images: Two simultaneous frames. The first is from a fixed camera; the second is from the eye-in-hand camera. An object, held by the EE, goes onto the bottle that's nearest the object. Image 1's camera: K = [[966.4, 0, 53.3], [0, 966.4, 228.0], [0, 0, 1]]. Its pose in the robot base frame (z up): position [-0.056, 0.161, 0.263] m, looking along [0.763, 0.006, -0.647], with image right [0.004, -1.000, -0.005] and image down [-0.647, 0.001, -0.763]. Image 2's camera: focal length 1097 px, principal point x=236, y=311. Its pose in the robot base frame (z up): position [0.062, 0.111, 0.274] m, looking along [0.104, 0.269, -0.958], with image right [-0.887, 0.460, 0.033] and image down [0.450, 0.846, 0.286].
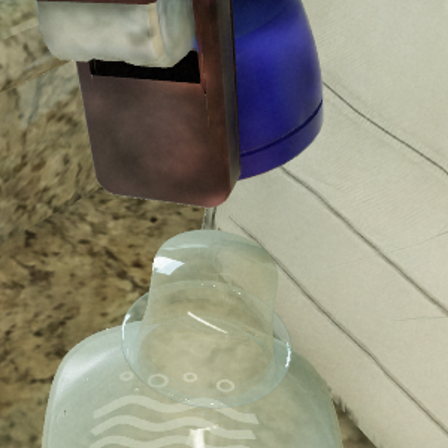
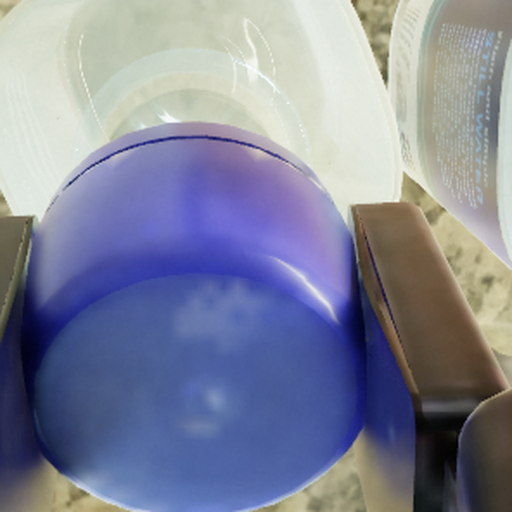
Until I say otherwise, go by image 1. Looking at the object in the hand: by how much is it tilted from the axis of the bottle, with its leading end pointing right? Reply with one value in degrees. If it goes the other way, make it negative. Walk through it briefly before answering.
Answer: Leading end at x=235, y=138
10 mm back along its center line: x=221, y=84
If it were straight, that would be at x=243, y=85
The difference has a component of 22.0 px left
At about 6.45 px/mm, that's 22.0 / 6.45 = 3.4 mm
Its tail end leans asin(3.4 / 10) = 20° that way, so its leading end points right
Answer: +20
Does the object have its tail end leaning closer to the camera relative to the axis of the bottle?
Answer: No
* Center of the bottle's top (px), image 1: x=215, y=269
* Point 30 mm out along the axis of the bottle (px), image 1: x=233, y=134
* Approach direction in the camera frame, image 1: [0.00, 0.76, 0.65]
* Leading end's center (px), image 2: x=192, y=251
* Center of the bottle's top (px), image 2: x=190, y=198
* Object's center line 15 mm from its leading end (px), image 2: x=195, y=351
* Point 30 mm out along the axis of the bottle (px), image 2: x=188, y=257
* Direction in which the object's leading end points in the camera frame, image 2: [-0.05, -0.60, 0.80]
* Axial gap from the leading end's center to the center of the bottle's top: 29.7 mm
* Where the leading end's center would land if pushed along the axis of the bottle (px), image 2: x=193, y=194
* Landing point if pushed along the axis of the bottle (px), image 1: x=216, y=271
